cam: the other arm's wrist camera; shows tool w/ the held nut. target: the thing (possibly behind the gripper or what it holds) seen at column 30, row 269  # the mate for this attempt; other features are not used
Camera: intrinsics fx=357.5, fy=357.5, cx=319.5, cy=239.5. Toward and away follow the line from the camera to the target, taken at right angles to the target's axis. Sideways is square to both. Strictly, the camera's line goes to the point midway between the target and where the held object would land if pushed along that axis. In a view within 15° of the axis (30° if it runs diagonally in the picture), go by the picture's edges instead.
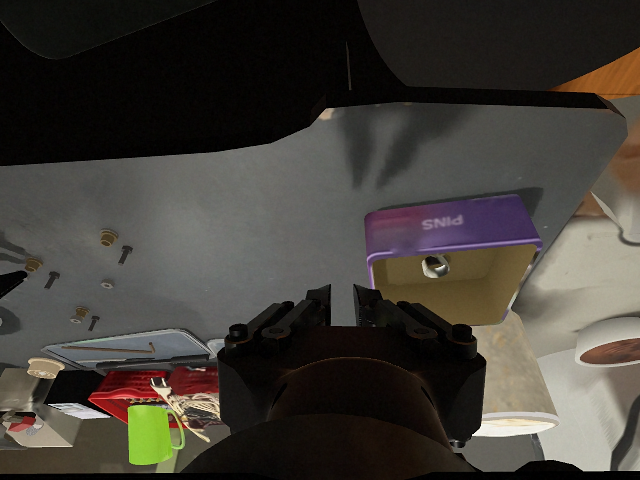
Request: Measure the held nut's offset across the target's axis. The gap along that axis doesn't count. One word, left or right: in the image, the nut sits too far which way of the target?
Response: left

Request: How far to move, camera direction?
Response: 7.2 mm toward the camera.

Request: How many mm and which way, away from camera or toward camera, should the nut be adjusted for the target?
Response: 7.2 mm toward the camera.
